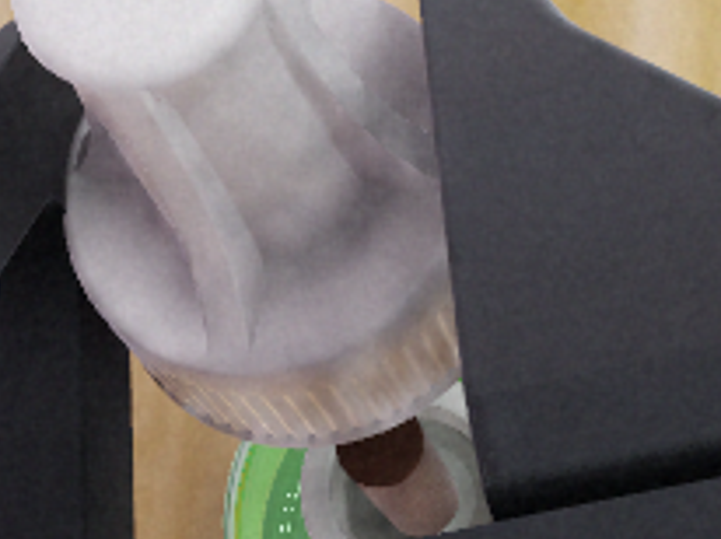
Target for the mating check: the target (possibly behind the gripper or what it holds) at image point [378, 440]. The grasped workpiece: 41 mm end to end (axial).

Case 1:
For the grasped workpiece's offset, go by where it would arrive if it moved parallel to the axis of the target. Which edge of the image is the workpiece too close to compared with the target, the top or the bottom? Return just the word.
top
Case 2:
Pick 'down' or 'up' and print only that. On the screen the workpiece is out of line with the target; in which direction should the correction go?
down
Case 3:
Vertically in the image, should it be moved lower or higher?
Lower
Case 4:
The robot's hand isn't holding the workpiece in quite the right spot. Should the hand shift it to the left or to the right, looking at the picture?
It should shift it to the right.
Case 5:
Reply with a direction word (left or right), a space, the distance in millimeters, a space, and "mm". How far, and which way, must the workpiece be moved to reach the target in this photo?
right 1.4 mm
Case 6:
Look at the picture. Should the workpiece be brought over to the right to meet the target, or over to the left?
right
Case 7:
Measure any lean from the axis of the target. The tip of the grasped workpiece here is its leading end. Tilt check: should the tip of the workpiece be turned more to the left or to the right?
left
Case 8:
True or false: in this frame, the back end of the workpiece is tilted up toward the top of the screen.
True
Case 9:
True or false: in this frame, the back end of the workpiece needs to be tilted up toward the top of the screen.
False
